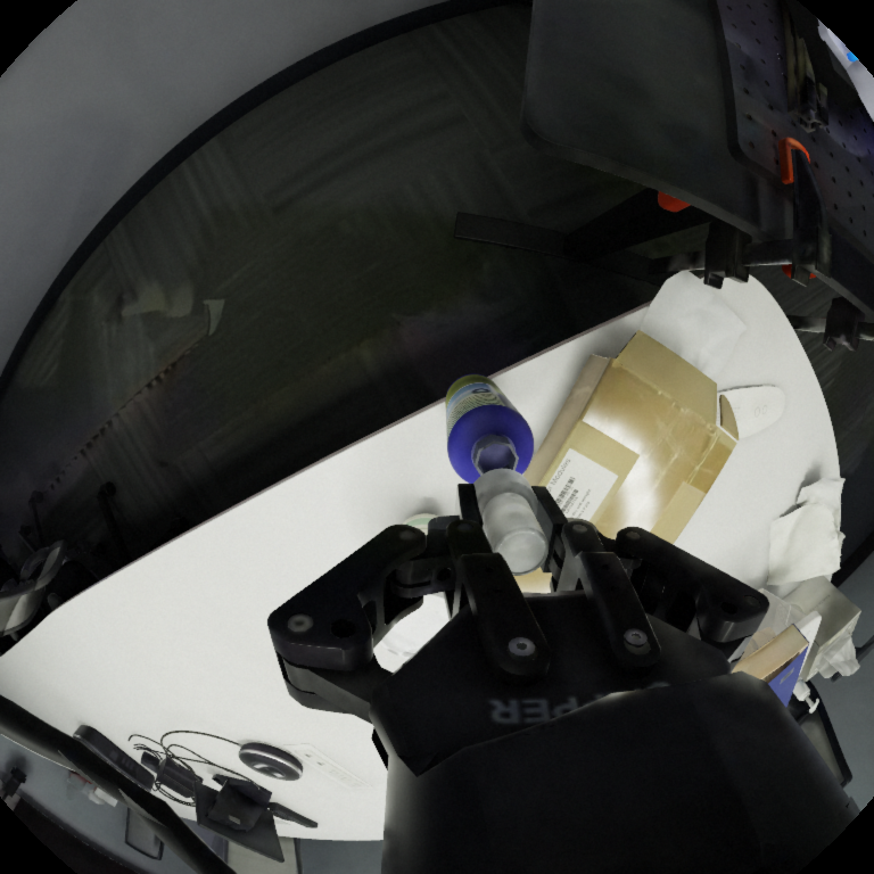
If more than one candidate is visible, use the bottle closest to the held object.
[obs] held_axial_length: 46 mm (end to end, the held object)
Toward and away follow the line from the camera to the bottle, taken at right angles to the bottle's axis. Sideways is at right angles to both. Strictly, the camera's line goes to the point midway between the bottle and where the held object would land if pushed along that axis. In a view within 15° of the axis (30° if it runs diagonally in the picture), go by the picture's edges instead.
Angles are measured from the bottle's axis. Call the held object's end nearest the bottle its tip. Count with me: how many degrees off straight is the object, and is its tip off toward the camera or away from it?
2 degrees, away from the camera.
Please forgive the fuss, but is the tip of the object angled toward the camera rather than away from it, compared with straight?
No
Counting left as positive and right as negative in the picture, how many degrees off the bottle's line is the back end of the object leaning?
-2°
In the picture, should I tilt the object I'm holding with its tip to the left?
No
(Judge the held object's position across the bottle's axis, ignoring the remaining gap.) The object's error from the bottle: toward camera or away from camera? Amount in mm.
Away from camera, 2.5 mm.
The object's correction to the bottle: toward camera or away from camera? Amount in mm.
Toward camera, 2.5 mm.
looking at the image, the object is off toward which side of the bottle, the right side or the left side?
the left side
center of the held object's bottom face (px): (500, 499)
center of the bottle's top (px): (496, 462)
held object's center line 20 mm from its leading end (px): (508, 519)
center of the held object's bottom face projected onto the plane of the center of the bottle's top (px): (490, 469)
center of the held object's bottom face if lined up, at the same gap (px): (508, 490)
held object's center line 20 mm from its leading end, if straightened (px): (507, 521)
